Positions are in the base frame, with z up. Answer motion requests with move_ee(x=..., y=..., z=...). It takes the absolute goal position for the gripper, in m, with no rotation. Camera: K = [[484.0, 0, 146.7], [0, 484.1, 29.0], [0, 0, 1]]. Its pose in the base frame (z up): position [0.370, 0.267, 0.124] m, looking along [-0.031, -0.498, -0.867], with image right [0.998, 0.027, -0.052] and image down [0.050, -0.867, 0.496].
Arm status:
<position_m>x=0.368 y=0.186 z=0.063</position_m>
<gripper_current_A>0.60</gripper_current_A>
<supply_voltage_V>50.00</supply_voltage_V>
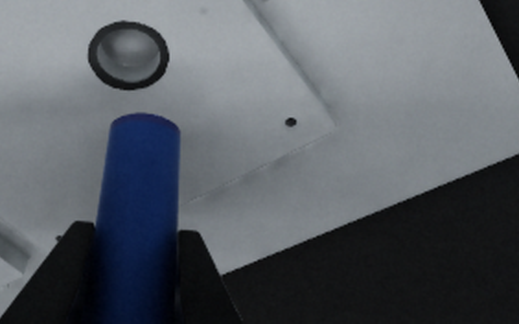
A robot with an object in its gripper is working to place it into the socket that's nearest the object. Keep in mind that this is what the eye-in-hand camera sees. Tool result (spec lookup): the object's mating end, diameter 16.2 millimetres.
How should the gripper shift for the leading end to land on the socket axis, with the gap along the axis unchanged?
move_ee(x=0.362, y=0.189, z=0.063)
